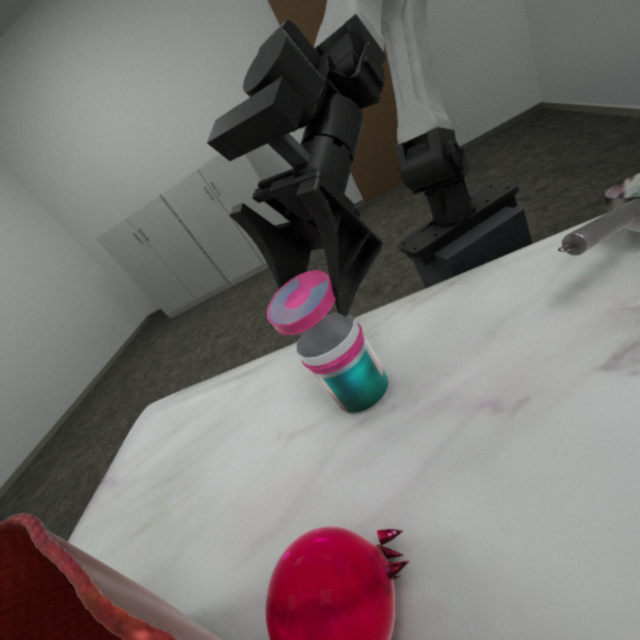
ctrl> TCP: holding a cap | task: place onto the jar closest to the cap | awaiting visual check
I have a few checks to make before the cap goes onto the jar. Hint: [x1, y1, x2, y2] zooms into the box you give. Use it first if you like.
[220, 240, 370, 390]
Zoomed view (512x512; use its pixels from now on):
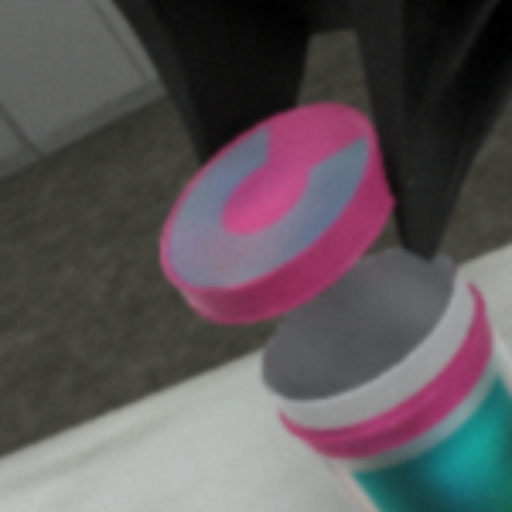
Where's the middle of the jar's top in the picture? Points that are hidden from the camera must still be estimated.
(356, 320)
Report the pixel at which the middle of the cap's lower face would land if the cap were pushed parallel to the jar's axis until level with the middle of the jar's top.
(354, 321)
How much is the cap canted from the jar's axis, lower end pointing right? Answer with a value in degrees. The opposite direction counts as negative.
4
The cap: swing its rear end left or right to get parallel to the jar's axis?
Right
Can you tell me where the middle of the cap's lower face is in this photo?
(288, 223)
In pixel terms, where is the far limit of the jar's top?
(327, 277)
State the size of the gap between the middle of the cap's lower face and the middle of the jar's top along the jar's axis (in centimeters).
3.95 cm
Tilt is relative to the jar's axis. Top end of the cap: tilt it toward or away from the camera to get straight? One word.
away
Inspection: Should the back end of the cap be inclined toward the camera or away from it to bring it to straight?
The back end should be inclined 9° away from the camera.
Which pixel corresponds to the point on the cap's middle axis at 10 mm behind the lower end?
(269, 200)
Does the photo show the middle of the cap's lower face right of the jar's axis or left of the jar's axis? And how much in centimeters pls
Left, 0.06 cm
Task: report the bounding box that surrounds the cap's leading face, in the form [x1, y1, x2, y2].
[183, 132, 399, 324]
